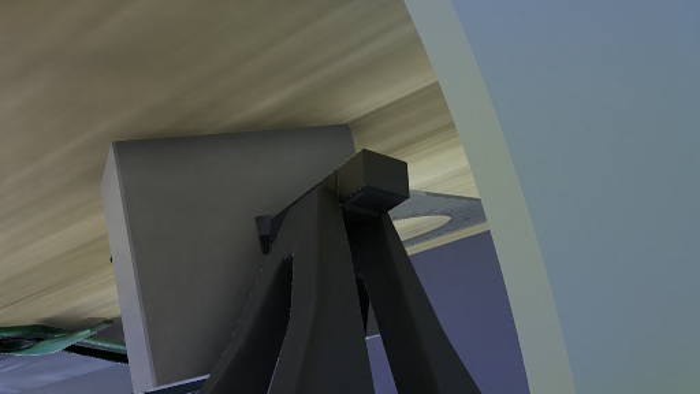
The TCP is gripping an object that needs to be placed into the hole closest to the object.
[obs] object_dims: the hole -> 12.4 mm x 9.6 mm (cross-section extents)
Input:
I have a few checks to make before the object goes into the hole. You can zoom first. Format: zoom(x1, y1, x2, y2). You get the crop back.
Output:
zoom(240, 150, 430, 340)
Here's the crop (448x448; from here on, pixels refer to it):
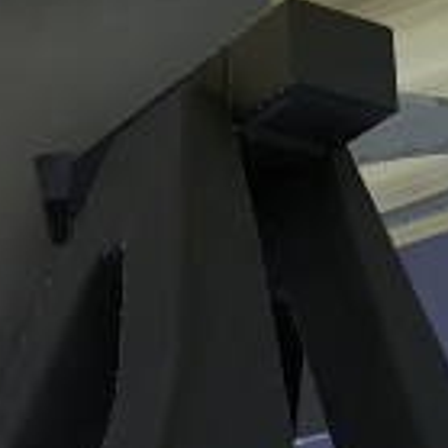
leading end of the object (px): (115, 211)
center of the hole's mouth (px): (98, 192)
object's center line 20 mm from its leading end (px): (224, 136)
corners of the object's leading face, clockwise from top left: (67, 161), (163, 184), (163, 260), (65, 239)
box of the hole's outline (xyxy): [32, 140, 163, 246]
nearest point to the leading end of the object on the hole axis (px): (111, 181)

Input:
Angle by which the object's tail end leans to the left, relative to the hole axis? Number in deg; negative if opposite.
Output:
-11.1

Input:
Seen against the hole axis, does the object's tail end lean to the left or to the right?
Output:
right

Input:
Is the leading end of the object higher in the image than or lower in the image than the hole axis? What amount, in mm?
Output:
3.0 mm lower

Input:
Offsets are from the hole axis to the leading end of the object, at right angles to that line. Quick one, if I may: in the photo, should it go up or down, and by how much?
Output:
Up, 3.0 mm

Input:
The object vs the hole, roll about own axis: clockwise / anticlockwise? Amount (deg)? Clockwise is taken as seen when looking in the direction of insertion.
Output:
16.8 degrees clockwise

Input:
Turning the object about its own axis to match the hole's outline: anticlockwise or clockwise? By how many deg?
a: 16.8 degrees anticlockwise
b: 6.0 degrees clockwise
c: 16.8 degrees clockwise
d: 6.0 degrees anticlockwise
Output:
a

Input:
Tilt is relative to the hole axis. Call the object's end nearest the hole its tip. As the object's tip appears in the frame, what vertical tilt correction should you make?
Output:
Tip tilted up

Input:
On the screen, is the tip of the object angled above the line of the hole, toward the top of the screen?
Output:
No

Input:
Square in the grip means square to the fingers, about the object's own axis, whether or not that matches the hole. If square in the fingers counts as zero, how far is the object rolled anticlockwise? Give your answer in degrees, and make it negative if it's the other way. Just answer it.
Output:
5.5
